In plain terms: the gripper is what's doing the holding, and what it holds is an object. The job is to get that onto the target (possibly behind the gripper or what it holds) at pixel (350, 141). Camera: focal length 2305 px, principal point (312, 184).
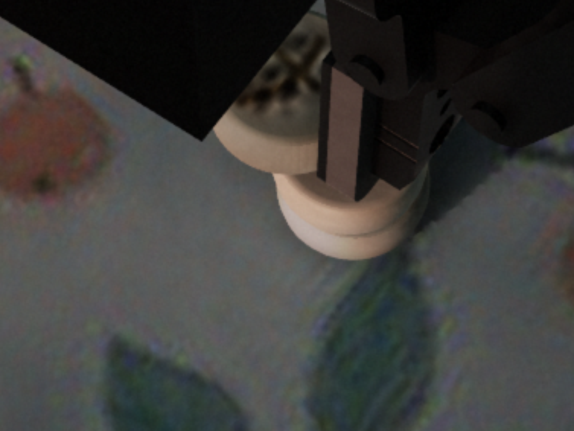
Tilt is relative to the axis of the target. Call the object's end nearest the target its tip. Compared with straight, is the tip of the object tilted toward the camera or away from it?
The tip is tilted 3° toward the camera.
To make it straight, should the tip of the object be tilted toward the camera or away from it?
The tip should be tilted 3° away from the camera.
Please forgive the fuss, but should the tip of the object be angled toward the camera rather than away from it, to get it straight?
No
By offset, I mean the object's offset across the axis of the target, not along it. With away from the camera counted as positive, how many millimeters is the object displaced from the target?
-1.8 mm
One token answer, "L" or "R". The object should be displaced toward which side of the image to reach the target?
R
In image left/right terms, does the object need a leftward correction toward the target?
No
